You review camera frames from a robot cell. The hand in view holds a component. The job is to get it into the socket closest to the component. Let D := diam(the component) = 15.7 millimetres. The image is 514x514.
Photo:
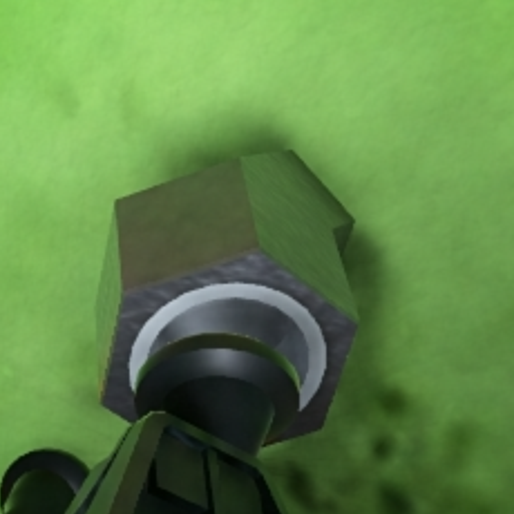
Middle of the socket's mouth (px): (227, 366)
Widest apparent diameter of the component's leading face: 164 px
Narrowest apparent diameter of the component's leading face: 105 px
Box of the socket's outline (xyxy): [145, 297, 309, 429]
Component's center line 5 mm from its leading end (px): (216, 422)
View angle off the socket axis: 37.7°
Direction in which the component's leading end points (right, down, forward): [0.03, -0.81, 0.59]
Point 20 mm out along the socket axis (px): (249, 494)
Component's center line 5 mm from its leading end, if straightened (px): (222, 414)
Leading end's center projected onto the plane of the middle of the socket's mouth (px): (206, 315)
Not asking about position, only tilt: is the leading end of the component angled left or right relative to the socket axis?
Right
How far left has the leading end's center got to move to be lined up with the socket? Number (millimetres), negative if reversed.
-1.3
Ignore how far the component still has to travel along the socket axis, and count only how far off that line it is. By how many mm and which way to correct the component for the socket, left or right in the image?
1.3 mm right
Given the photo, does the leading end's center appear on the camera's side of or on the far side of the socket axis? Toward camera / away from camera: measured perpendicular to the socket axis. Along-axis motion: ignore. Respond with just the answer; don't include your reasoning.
Camera's side
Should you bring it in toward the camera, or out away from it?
Out away from it
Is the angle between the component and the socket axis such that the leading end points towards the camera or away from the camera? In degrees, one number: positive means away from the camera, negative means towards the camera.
-11.5
